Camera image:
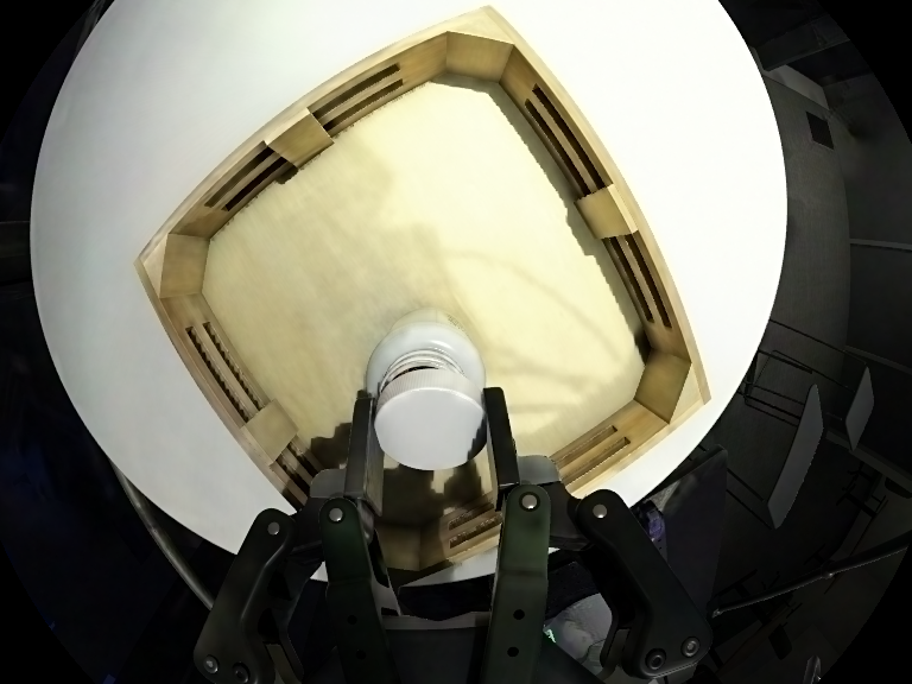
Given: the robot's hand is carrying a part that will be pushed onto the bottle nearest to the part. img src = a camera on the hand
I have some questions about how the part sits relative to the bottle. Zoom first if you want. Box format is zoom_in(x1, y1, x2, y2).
zoom_in(330, 320, 540, 530)
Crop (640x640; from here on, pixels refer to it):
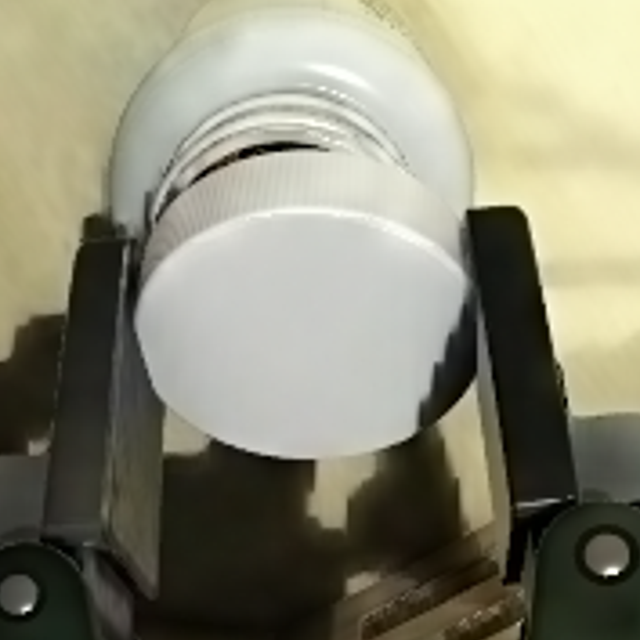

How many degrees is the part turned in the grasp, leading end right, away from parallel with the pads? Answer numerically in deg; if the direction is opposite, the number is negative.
0

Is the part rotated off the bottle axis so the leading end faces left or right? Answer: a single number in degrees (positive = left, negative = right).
+1

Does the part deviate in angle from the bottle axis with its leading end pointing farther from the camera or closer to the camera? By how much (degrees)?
18 degrees closer

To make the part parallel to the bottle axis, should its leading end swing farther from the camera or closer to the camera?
farther
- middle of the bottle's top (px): (285, 261)
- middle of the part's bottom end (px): (309, 287)
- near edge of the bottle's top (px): (291, 128)
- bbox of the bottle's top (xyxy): [149, 129, 421, 381]
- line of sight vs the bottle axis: 22 degrees
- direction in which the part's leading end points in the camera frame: [-0.05, -0.50, 0.87]
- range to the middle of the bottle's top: 13.4 cm
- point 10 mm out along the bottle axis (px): (283, 292)
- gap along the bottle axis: 8.0 mm
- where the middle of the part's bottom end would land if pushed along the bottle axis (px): (310, 262)
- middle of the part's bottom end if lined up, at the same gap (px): (283, 285)
